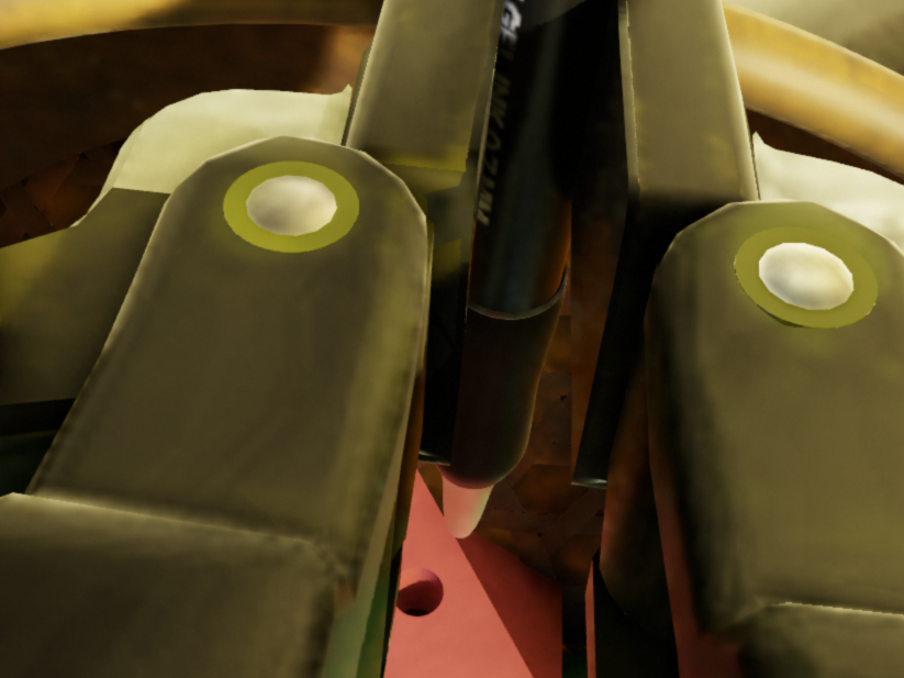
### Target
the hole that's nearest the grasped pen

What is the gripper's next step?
Shift the grasped pen 4.5 mm left and 0.5 mm away from the camera. Then slide it straight in.
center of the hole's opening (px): (417, 591)
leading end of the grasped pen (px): (459, 527)
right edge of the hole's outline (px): (443, 593)
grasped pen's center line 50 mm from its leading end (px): (506, 265)
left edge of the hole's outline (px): (391, 589)
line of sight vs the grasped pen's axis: 26.8 degrees
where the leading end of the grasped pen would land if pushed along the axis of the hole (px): (452, 598)
